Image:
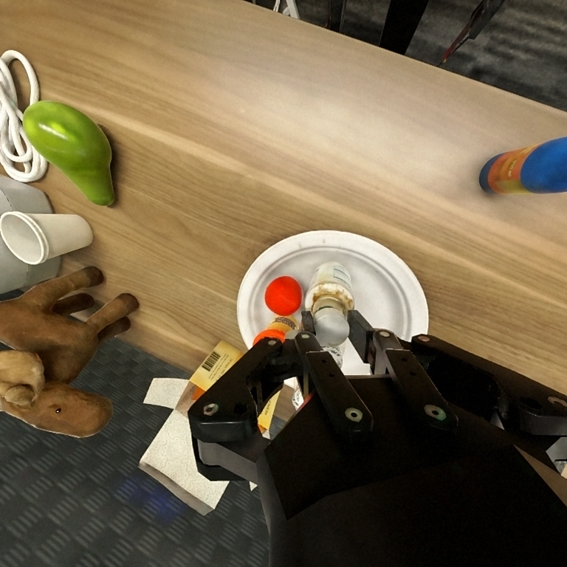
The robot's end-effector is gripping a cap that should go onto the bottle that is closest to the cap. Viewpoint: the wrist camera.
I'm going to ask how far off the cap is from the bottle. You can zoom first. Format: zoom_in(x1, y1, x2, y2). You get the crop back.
zoom_in(260, 280, 360, 380)
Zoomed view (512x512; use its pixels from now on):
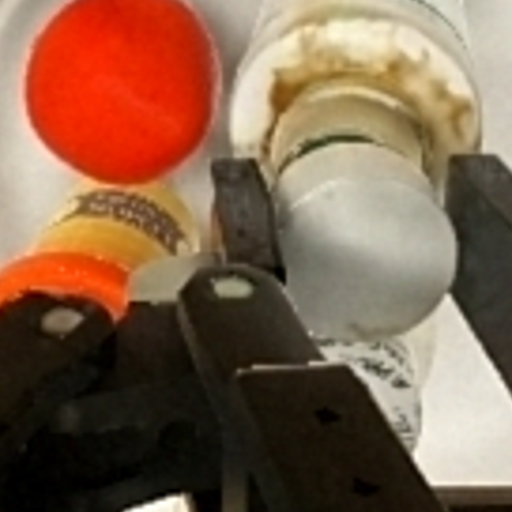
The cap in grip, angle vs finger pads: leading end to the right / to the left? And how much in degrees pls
1° left
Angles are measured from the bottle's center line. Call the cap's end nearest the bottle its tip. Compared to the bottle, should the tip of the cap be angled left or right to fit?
Right.
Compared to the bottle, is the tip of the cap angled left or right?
Left.
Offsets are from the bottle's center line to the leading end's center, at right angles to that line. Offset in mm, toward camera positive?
-2.9 mm
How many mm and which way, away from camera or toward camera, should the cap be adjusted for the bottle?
2.9 mm toward the camera.
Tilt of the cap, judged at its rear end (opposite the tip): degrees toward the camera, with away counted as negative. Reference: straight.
6°
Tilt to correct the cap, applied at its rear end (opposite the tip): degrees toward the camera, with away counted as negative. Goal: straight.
-6°
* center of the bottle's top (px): (346, 191)
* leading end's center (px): (348, 226)
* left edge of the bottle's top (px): (275, 181)
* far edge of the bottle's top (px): (340, 251)
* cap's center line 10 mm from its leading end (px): (363, 258)
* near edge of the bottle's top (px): (353, 127)
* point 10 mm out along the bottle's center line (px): (343, 225)
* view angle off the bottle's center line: 29°
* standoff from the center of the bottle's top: 5.4 mm
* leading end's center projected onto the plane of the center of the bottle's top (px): (349, 208)
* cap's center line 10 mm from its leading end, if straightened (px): (344, 263)
